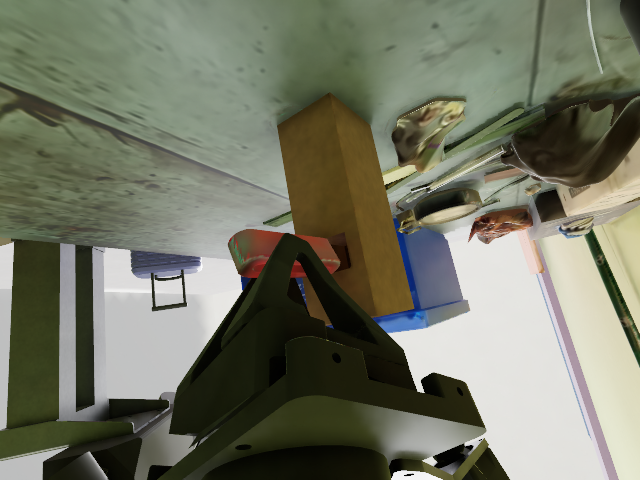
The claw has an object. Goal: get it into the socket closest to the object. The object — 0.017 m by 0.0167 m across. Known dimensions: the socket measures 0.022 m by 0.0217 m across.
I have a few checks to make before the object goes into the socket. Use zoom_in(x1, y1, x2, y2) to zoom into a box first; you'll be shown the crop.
zoom_in(250, 210, 370, 330)
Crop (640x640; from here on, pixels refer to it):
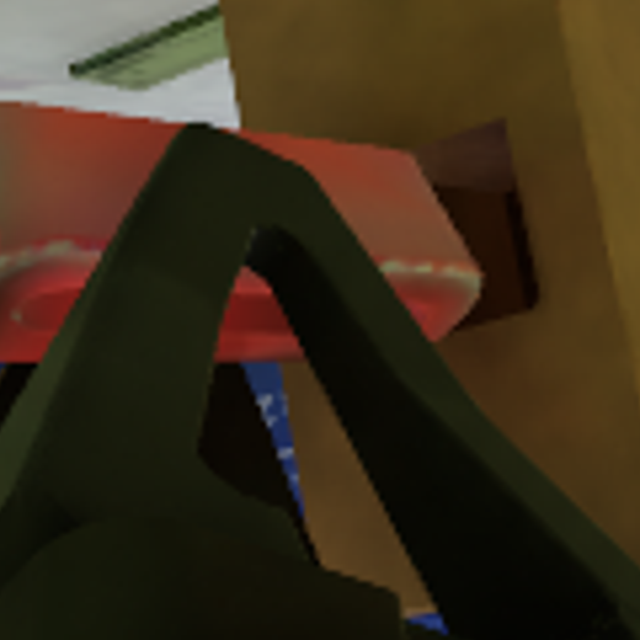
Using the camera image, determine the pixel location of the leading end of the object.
[433, 261]
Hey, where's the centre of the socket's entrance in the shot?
[441, 236]
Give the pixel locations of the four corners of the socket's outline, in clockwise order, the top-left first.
[347, 171], [503, 117], [542, 307], [380, 351]
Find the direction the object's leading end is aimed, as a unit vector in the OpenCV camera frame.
[0.70, 0.08, 0.71]
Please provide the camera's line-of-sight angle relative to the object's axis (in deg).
42 degrees
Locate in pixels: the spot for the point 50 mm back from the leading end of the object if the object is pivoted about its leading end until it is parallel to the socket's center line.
[125, 236]
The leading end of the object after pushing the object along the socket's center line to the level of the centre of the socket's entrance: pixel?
[440, 261]
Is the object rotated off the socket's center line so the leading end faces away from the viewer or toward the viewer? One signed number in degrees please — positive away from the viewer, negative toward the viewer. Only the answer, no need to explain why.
-9
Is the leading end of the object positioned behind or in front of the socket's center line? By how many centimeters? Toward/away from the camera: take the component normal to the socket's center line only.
in front, 0.02 cm
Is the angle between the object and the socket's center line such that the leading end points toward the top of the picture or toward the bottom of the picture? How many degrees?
up, 1 degree
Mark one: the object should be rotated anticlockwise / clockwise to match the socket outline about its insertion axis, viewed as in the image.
clockwise
